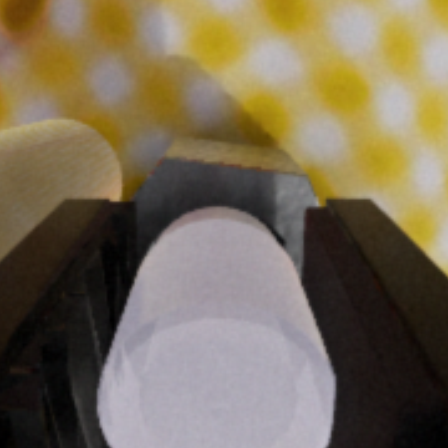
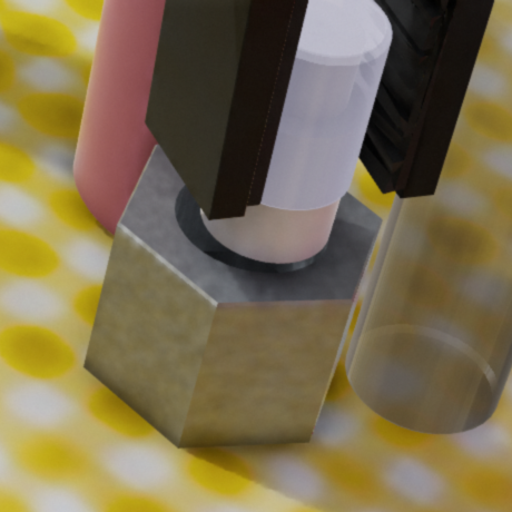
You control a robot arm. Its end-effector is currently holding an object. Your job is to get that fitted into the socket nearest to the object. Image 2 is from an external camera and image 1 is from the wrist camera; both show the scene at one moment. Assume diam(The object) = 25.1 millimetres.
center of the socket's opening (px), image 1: x=219, y=284
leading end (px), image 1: x=217, y=272
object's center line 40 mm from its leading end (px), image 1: x=218, y=394
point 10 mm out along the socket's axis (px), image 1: x=219, y=306
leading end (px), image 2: x=265, y=219
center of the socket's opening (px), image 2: x=252, y=220
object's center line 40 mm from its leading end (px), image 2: x=315, y=38
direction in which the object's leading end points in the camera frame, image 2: [-0.20, 0.73, 0.66]
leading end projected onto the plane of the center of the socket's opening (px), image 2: x=261, y=231
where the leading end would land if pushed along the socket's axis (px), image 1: x=217, y=267
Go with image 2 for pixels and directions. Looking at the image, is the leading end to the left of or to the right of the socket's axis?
right
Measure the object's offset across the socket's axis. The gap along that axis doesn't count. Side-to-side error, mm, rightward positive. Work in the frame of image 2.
2 mm
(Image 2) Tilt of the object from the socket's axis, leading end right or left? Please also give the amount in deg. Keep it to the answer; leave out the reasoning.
0.0°
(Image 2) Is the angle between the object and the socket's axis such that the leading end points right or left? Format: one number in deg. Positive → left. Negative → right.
0.0
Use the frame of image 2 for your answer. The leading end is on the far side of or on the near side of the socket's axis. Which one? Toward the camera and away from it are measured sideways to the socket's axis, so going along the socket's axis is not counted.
near side
